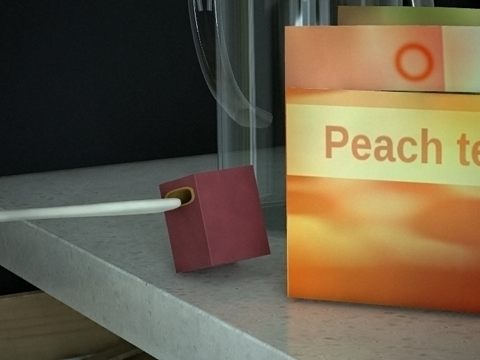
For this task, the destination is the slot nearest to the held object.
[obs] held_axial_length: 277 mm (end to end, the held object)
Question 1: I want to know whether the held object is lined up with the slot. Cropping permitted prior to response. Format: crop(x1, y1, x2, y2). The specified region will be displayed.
crop(60, 130, 270, 340)
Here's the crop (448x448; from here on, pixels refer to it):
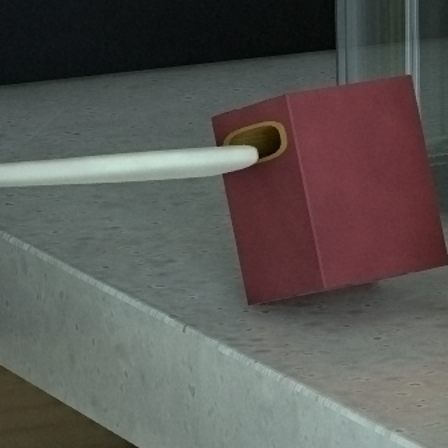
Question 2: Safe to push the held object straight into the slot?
No. Swing the held object's rear end 3.8° toward the bottom of the picture and 14.1° to the far side, pivoting on its leading end. Move the held object 3.1 mm toward the top of the picture. Then push it straight in.
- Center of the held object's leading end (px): (232, 160)
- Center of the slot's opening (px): (254, 144)
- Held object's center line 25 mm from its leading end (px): (161, 165)
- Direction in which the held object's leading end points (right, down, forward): [0.66, -0.04, 0.75]
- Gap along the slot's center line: 7.4 mm
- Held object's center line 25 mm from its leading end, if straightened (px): (146, 174)
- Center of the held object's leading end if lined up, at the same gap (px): (229, 148)
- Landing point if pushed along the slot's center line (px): (257, 156)
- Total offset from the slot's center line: 3.1 mm
